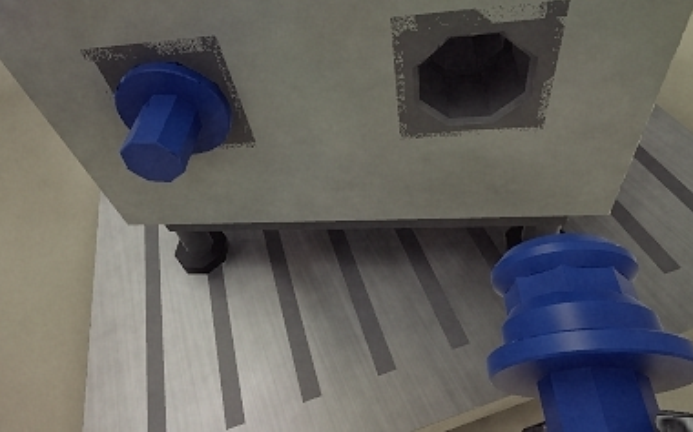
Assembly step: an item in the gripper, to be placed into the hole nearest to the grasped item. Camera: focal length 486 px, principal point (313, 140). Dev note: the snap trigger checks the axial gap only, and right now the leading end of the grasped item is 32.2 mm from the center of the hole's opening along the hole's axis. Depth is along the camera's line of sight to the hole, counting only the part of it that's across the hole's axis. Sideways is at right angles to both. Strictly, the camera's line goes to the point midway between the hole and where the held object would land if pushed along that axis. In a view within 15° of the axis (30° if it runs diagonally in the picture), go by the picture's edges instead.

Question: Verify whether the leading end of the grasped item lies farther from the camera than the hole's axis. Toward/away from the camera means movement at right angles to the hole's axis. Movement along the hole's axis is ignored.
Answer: Yes
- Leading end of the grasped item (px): (556, 258)
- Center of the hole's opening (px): (472, 82)
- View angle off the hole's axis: 40°
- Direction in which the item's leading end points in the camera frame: [0.05, -0.78, 0.63]
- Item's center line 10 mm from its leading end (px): (577, 332)
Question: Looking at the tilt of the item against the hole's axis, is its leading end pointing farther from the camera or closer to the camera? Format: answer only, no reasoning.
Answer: Closer
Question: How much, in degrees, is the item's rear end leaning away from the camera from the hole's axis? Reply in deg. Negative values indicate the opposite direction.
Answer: +6
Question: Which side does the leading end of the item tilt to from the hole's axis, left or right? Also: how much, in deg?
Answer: 0°
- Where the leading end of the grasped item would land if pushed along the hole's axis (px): (513, 103)
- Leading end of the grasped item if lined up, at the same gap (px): (502, 235)
